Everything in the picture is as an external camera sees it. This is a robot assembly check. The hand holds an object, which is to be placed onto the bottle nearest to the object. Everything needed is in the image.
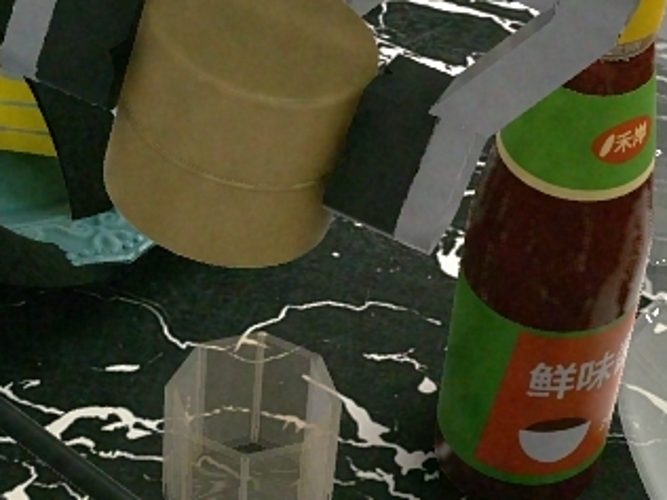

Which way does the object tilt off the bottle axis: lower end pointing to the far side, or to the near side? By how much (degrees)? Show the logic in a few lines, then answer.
If it were straight, the object would be seen about 47° from end-on
It's seen about 52° from end-on
Its back end leans 52 - 47 = 5° to the far side, so its lower end points to the near side
=> near side, 5 degrees
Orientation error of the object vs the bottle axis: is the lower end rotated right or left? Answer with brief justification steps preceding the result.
Lower end at (218, 193)
20 mm back along its center line: (253, 67)
If it were straight, that would be at (223, 72)
The difference has a component of 29.6 px right
At about 8.33 px/mm, that's 29.6 / 8.33 = 3.6 mm
Its back end leans asin(3.6 / 20) = 10° that way, so its lower end points left
=> left
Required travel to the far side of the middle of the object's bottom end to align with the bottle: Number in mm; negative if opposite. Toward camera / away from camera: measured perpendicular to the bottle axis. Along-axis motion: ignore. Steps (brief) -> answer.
Lower end at (218, 193), bottle at (253, 395)
Gap along the axis ≈ 35.1 mm
Pushed straight on, it lands at (209, 377)
Its miss has a component of 15.1 px to the far side
Scale that way ≈ 5.45 px/mm
Offset = 15.1 / 5.45 = 2.8 mm
=> -2.8
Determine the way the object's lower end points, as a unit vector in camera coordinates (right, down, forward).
[-0.29, 0.75, 0.59]
